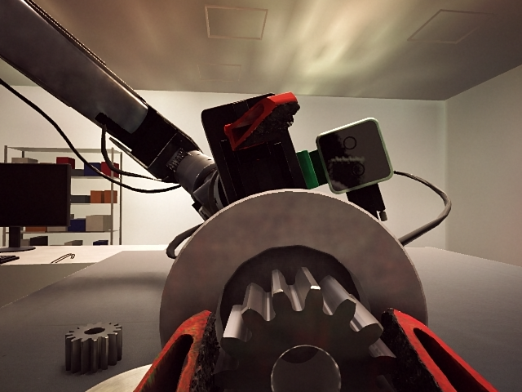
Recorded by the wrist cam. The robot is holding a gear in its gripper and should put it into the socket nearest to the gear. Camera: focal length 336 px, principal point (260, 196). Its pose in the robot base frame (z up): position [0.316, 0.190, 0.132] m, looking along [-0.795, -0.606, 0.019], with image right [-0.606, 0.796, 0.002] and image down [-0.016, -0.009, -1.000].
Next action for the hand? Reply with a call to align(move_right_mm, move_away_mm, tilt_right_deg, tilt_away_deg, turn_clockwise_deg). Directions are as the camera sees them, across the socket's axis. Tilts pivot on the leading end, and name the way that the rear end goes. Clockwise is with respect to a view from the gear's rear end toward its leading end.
align(0.0, -3.9, 0, 1, 0)
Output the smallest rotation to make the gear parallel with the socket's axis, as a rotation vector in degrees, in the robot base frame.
[0, 1, 0]
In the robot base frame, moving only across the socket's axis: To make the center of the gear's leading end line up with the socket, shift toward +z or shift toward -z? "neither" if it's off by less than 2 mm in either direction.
+z
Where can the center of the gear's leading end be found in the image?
(296, 337)
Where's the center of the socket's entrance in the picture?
(292, 323)
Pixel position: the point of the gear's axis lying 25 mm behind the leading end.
(305, 379)
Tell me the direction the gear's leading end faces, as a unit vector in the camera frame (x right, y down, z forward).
[0.02, 0.03, 1.00]
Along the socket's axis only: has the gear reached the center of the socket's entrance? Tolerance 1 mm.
Yes
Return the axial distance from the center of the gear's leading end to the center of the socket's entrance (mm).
1 mm
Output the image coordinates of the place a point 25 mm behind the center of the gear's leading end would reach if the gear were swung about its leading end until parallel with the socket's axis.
(305, 381)
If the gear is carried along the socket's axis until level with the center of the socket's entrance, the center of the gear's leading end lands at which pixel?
(295, 336)
